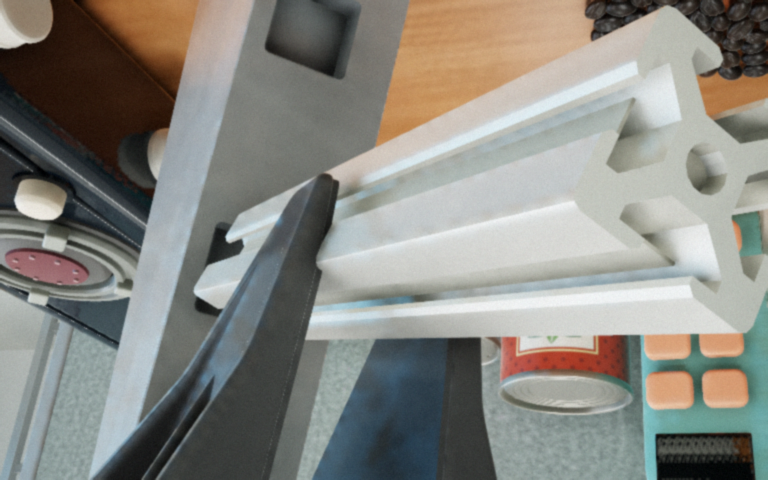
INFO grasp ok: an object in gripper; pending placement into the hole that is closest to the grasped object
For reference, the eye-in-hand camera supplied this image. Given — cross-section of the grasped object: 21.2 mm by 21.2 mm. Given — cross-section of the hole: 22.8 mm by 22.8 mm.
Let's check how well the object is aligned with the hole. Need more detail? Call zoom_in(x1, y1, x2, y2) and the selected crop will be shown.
zoom_in(110, 140, 450, 480)
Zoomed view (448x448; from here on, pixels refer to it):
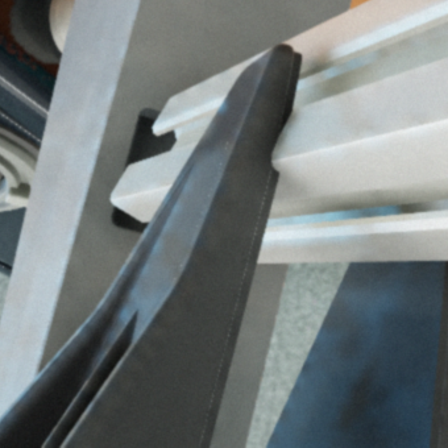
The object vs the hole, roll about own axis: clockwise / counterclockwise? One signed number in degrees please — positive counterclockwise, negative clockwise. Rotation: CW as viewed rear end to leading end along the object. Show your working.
Across its leading end, its midline runs from (140, 145) to (245, 212)
Matched to the hole, that would run from (133, 162) to (252, 196)
So it's rolled about 16° clockwise
=> -16
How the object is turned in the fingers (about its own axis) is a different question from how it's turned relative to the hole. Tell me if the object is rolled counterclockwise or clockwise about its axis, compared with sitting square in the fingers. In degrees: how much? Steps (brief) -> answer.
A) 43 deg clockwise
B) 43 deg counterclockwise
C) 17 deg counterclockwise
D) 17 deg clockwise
Across its leading end, its midline runs from (140, 145) to (245, 212)
Square in the fingers, that would run from (133, 162) to (252, 196)
So it's rolled about 17° clockwise
=> D
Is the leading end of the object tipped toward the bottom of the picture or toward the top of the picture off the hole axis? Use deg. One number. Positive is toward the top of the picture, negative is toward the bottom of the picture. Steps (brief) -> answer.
Leading end at (194, 179)
50 mm back along its center line: (306, 152)
If it were straight, that would be at (306, 156)
The difference has a component of 3.1 px toward the top of the picture
At about 7.78 px/mm, that's 3.1 / 7.78 = 0.4 mm
Its rear end leans asin(0.4 / 50) = 0° that way
=> 0
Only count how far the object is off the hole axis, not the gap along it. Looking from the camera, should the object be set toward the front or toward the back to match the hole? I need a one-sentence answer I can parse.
It should be set toward the back.
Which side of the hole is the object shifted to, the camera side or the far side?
The camera side, 5.4 mm.
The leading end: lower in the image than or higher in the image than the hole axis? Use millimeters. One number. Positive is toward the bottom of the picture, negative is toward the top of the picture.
+0.2
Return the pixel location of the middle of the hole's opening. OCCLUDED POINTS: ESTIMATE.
(183, 180)
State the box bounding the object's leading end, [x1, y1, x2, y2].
[106, 92, 275, 267]
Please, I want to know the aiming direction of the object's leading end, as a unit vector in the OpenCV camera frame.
[-0.42, 0.11, 0.90]
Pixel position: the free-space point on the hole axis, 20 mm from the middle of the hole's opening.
(216, 173)
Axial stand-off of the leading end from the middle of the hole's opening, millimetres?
24.4 mm
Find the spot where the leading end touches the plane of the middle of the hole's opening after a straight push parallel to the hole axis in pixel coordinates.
(156, 187)
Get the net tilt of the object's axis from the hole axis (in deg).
0
